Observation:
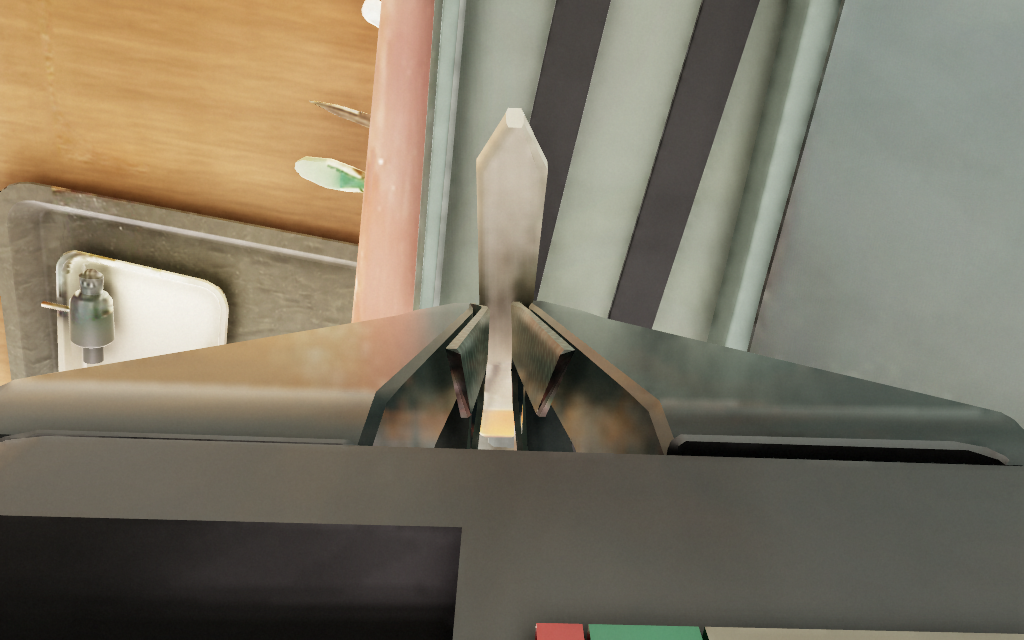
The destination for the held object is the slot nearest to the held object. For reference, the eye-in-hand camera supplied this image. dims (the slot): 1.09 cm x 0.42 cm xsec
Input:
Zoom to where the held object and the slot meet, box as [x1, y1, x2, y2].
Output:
[380, 270, 580, 470]
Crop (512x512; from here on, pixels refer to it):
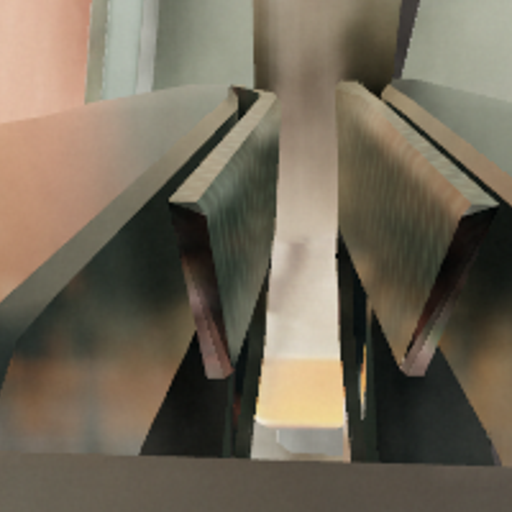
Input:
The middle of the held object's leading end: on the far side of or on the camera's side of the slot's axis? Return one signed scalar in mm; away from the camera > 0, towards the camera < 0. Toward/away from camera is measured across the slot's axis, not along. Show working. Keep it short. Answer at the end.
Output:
Leading end at (304,410), slot at (336,434)
Gap along the axis ≈ 5.0 mm
Pushed straight in, it lands at (303,437)
Its miss has a component of 5.2 px towards the camera
Scale that way ≈ 9.6 px/mm
Offset = 5.2 / 9.6 = 0.5 mm
=> -0.5
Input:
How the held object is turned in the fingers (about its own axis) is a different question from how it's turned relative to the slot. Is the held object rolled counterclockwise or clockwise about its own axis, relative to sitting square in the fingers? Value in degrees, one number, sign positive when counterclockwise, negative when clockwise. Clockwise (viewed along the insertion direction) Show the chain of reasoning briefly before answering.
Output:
Across its leading end, its midline runs from (248,410) to (360,410)
Square in the fingers, that would run from (248,408) to (360,412)
So it's rolled about 2° counterclockwise
=> 2
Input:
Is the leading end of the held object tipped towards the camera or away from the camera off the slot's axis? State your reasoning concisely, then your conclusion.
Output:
If it were straight, the held object would be seen about 30° from end-on
It's seen about 24° from end-on
Its back end leans 30 - 24 = 6° towards the camera, so its leading end points away from the camera
=> away
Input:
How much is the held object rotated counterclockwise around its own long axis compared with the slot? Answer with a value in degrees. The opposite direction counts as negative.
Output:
4
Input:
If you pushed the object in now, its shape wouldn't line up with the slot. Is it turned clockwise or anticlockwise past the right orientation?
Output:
It's turned anticlockwise past it.
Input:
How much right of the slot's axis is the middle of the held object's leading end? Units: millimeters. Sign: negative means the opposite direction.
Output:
-3.0
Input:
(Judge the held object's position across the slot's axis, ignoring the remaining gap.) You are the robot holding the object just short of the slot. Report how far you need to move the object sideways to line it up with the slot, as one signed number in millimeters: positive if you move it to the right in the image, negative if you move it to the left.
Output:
+3.0 mm
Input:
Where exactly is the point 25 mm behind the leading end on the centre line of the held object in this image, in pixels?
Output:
(311,278)
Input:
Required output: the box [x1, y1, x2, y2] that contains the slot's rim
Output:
[277, 411, 394, 457]
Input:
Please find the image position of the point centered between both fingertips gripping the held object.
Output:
(312,194)
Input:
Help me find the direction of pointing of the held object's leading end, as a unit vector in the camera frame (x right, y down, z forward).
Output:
[-0.04, 0.55, 0.83]
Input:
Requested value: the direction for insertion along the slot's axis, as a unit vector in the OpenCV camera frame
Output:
[-0.04, 0.64, 0.76]
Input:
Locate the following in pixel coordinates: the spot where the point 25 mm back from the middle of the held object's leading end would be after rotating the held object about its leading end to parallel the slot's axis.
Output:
(311,246)
